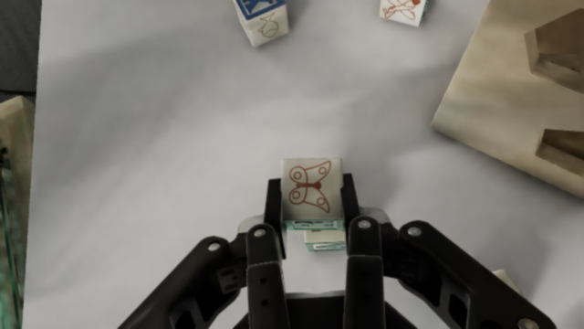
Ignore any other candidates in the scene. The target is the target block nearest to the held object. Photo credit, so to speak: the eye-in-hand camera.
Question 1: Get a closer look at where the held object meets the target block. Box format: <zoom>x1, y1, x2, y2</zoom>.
<zoom>230, 130, 390, 290</zoom>
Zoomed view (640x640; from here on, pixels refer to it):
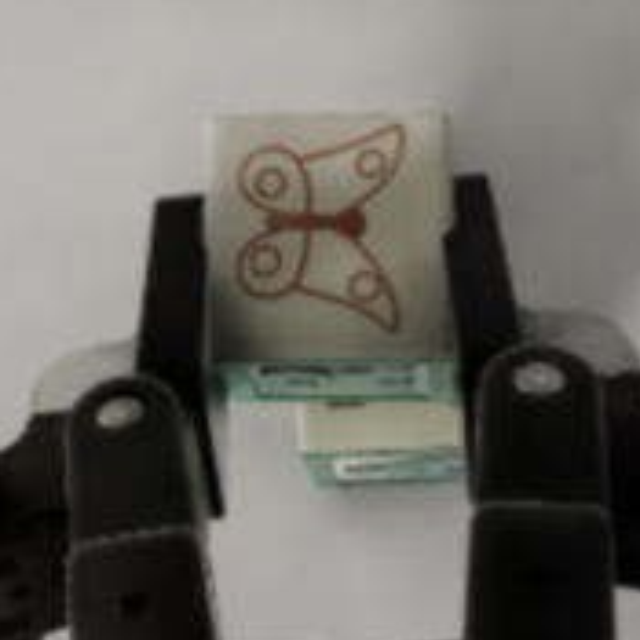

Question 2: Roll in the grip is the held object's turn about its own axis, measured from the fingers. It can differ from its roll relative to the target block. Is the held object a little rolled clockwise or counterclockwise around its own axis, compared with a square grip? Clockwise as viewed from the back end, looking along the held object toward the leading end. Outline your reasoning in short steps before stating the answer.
Across its leading end, its midline runs from (232, 293) to (451, 290)
Square in the fingers, that would run from (232, 300) to (451, 282)
So it's rolled about 4° clockwise
Answer: clockwise

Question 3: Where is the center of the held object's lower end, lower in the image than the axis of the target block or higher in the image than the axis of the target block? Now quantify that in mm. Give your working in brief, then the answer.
Leading end at (341, 291), target block at (403, 337)
Gap along the axis ≈ 1.2 mm
Pushed straight on, it lands at (341, 293)
Its miss has a component of 45.0 px up in the image
Scale that way ≈ 7.18 px/mm
Offset = 45.0 / 7.18 = 6.3 mm
Answer: higher, 6.3 mm

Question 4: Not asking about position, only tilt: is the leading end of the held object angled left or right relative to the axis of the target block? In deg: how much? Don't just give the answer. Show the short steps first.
Leading end at (341, 291)
30 mm back along its center line: (329, 232)
If it were straight, that would be at (325, 223)
The difference has a component of 3.5 px right
At about 8.47 px/mm, that's 3.5 / 8.47 = 0.4 mm
Its back end leans asin(0.4 / 30) = 1° that way, so its leading end points left
Answer: left, 1 degree

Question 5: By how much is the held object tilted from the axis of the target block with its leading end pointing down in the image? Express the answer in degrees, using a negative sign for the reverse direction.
-2

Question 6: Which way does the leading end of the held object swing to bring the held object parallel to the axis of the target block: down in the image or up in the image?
down

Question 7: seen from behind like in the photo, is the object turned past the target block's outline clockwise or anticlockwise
clockwise
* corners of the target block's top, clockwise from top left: (288, 234), (505, 221), (525, 447), (296, 457)
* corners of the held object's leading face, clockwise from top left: (234, 186), (448, 181), (455, 403), (231, 405)
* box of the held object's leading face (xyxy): [231, 181, 455, 405]
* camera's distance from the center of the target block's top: 21.3 cm
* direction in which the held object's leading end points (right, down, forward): [0.10, 0.33, 0.94]
